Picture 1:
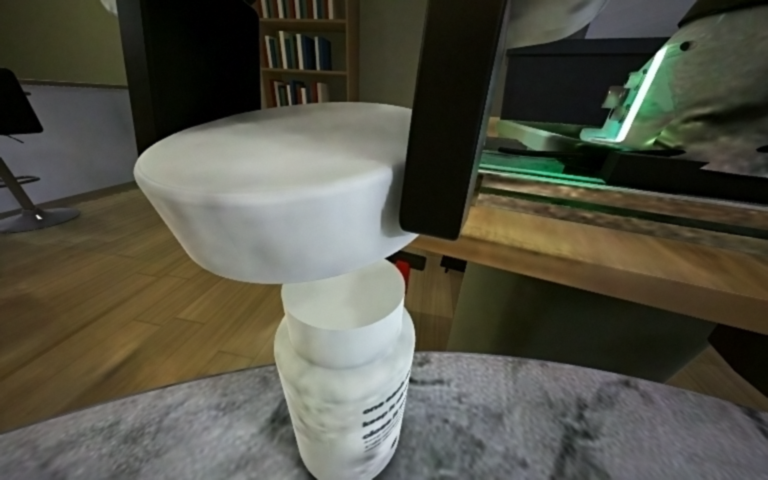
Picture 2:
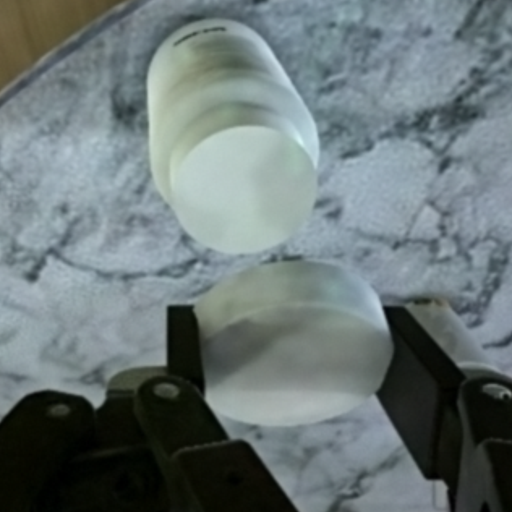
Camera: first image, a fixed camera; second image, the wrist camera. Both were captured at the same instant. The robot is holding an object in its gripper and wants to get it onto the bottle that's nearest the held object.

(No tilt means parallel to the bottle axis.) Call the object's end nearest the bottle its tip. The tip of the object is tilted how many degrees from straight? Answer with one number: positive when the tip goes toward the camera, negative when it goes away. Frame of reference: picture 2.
+10°
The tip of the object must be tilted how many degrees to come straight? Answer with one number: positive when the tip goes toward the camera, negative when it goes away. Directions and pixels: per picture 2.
-10°
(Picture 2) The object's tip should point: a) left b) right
a
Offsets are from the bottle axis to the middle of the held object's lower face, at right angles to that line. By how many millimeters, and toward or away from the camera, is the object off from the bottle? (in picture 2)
18 mm away from the camera.
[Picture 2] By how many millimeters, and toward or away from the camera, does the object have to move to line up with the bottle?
18 mm toward the camera.
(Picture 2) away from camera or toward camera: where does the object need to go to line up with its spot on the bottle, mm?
toward camera, 18 mm
